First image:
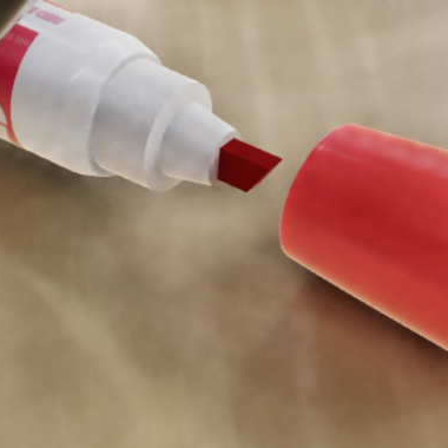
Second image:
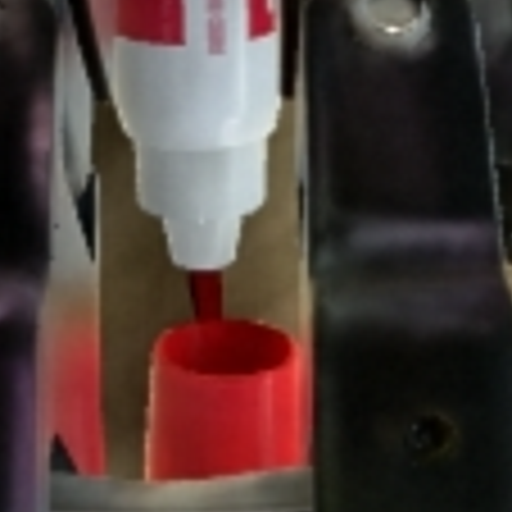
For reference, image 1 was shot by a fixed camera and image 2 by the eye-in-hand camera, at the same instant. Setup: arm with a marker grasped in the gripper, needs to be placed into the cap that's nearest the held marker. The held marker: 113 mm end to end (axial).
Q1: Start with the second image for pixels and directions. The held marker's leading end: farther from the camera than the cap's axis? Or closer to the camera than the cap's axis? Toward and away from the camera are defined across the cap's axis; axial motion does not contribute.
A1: Closer

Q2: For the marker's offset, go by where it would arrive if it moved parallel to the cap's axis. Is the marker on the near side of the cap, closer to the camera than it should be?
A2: Yes

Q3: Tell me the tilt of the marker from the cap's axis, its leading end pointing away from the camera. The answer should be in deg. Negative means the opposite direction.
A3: 1

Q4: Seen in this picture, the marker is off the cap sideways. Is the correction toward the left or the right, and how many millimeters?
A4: Toward the right, 1.9 mm

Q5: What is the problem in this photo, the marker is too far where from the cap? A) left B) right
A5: A

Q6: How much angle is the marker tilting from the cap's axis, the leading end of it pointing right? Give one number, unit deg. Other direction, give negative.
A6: 1
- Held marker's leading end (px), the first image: (275, 173)
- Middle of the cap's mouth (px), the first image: (321, 191)
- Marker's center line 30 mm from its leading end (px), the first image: (64, 82)
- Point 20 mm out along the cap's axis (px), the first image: (176, 128)
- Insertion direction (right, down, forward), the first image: [0.75, 0.47, -0.47]
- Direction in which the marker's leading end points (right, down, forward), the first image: [0.76, 0.47, -0.44]
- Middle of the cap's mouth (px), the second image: (226, 348)
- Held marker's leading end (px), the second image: (207, 317)
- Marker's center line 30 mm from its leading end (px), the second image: (198, 37)
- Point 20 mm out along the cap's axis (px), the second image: (224, 171)
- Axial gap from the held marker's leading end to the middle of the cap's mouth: 4.6 mm
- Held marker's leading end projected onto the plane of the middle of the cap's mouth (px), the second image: (208, 356)
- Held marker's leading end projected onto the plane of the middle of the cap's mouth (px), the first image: (311, 189)

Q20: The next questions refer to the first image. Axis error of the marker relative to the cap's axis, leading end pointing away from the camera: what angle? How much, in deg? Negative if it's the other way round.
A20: 1
